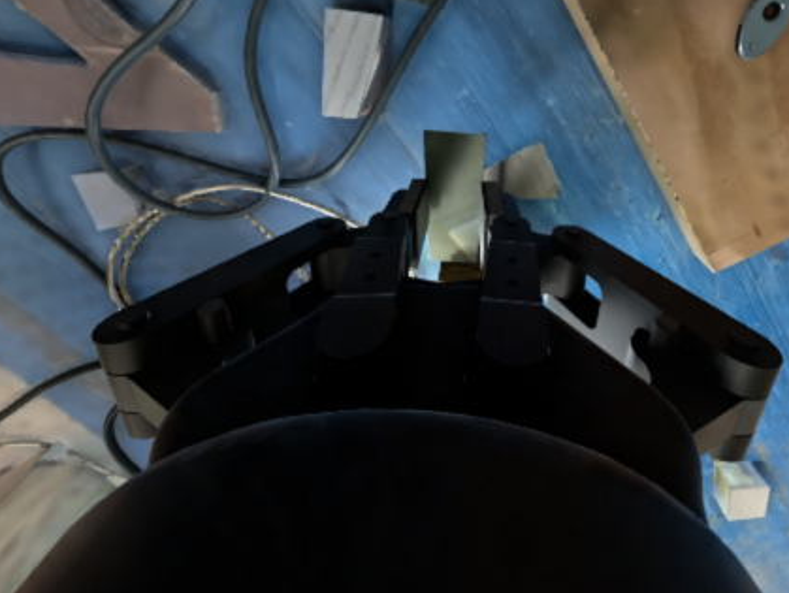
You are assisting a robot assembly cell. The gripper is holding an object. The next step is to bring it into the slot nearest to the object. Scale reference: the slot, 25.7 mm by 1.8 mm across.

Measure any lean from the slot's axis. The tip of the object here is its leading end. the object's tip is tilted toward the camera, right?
no

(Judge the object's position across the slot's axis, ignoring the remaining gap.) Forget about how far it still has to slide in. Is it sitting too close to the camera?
No

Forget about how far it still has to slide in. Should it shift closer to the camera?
Yes

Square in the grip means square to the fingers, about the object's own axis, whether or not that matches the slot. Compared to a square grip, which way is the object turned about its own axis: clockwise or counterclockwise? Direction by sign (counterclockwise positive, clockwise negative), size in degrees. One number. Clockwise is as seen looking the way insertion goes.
-2
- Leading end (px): (452, 261)
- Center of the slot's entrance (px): (475, 269)
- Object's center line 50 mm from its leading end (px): (454, 175)
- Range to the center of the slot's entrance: 18.7 cm
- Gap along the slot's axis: 2.3 mm
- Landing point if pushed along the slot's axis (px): (452, 265)
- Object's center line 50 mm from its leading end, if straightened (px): (454, 165)
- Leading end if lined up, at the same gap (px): (475, 265)
